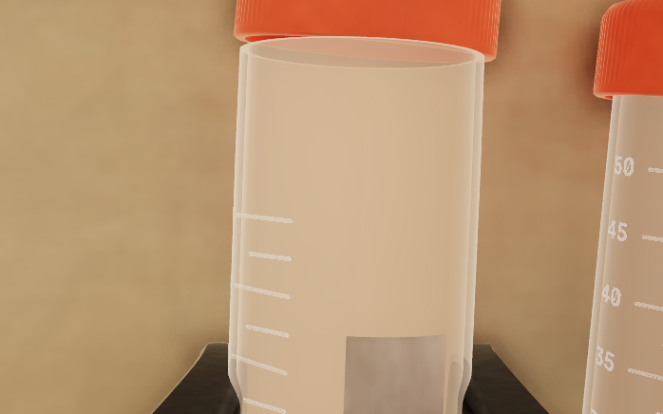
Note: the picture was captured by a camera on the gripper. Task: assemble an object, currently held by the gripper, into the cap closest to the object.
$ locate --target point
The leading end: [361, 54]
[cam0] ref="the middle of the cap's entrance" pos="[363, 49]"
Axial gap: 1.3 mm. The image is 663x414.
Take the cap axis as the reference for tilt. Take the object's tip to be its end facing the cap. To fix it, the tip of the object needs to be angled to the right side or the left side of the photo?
It needs to be angled to the right side.
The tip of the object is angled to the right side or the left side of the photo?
It is angled to the left side.
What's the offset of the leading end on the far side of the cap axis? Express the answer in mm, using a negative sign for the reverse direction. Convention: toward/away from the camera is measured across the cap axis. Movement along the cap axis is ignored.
-10
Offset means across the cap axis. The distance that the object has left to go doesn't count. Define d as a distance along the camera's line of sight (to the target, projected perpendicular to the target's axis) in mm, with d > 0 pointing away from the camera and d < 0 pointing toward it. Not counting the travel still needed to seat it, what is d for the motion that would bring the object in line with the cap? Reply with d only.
10
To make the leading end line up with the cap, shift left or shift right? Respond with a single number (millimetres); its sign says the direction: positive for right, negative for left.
0
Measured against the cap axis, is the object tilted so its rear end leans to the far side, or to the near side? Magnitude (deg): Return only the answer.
4° to the near side
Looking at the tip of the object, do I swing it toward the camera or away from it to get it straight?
Toward
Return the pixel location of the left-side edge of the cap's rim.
[244, 39]
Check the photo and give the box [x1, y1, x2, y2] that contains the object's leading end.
[240, 36, 483, 68]
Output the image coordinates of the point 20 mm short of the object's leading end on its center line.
[354, 217]
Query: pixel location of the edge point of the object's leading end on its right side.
[483, 58]
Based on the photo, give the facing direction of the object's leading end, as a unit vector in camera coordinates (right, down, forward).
[0.04, -1.00, 0.03]
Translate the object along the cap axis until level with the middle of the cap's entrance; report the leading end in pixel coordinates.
[362, 43]
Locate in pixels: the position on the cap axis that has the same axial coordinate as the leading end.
[362, 59]
